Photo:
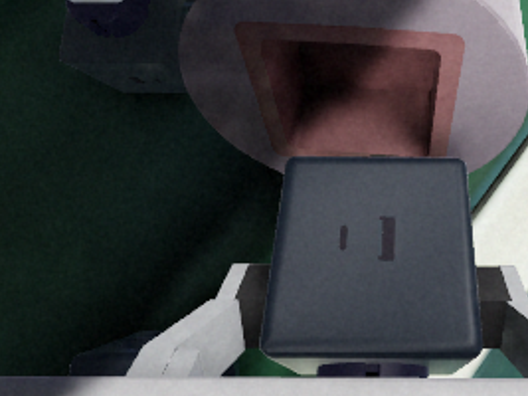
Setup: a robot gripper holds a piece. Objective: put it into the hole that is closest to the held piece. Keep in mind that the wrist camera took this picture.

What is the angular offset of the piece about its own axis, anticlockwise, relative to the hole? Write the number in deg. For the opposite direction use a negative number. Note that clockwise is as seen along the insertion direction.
0
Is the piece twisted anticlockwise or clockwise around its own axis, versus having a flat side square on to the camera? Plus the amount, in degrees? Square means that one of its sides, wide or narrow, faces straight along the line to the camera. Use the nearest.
Anticlockwise, 2°
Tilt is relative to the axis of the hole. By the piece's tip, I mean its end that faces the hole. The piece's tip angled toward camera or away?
toward
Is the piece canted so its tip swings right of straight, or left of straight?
Left
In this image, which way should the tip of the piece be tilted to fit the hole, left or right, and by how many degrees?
Right, 5 degrees
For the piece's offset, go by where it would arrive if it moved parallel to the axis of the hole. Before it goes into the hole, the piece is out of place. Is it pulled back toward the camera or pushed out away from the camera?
Pushed out
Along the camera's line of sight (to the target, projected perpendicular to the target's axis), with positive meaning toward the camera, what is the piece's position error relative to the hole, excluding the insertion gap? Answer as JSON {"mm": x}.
{"mm": -19.6}
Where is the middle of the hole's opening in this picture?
(354, 105)
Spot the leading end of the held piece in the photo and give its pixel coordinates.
(377, 189)
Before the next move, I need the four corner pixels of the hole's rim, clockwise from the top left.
(257, 37), (442, 49), (428, 157), (288, 147)
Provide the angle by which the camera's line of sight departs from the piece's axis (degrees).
65°
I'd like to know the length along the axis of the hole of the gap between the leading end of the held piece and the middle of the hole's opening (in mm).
21.3 mm
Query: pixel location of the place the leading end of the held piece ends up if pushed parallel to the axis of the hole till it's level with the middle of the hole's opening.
(383, 142)
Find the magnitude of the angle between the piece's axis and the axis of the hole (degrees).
8°
